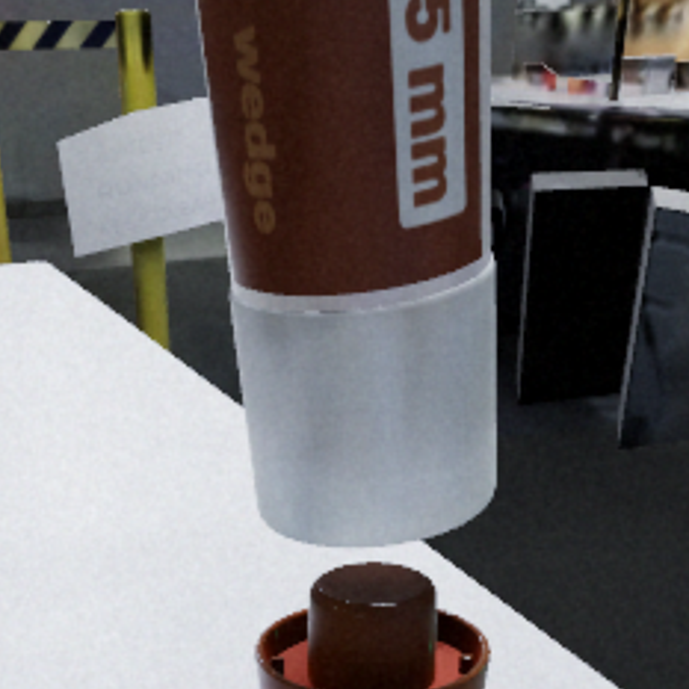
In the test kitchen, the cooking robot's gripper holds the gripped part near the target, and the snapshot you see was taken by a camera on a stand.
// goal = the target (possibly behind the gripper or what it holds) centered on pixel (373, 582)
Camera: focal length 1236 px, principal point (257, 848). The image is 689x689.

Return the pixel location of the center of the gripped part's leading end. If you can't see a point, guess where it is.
(375, 496)
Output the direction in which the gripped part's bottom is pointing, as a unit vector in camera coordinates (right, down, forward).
[0.12, 0.77, 0.63]
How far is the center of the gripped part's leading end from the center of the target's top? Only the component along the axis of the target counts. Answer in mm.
7 mm
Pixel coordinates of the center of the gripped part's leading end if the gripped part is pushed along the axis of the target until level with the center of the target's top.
(373, 584)
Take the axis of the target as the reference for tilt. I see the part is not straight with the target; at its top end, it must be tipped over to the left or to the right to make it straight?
It must be tipped to the right.
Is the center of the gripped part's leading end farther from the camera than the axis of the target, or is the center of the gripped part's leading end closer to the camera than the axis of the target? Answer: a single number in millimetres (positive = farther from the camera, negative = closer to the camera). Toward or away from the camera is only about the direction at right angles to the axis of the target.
0
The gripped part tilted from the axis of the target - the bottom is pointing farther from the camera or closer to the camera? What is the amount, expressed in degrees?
farther, 5°
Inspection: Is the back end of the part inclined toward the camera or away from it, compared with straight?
The back end is inclined 5° toward the camera.
